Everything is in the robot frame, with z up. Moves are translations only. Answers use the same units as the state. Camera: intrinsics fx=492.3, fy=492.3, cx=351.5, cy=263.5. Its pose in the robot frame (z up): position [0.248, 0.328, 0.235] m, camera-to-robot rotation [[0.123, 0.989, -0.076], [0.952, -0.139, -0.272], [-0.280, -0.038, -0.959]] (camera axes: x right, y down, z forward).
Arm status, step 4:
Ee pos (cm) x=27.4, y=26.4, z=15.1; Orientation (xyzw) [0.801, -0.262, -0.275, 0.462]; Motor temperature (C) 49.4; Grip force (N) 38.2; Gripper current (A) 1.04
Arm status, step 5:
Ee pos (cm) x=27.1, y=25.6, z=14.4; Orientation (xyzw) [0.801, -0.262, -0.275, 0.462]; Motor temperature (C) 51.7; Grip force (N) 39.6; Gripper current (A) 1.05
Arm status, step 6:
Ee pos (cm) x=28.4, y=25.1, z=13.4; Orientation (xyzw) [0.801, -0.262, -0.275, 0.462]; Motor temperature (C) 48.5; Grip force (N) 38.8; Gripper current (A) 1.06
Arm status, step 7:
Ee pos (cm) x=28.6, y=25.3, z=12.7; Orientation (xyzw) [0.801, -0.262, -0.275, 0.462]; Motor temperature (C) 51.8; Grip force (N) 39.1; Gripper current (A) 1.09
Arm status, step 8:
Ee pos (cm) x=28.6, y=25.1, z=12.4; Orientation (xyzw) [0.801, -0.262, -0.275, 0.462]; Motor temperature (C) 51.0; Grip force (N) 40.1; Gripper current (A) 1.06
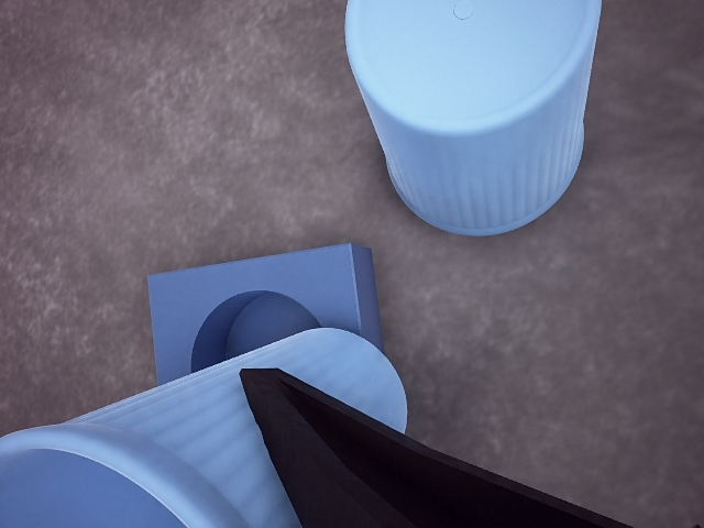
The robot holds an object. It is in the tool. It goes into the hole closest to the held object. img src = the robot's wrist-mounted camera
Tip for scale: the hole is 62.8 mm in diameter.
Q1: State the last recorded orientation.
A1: [0.801, -0.262, -0.275, 0.462]
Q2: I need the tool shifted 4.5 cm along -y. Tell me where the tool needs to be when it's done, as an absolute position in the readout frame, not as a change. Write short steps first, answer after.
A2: Now at x=28.6, y=25.1, z=12.4
Move by x=0.0, y=-4.5, z=0.0
x: 28.6 + 0.0 = 28.6
y: 25.1 - 4.5 = 20.6
z: 12.4 + 0.0 = 12.4
Answer: x=28.6, y=20.6, z=12.4
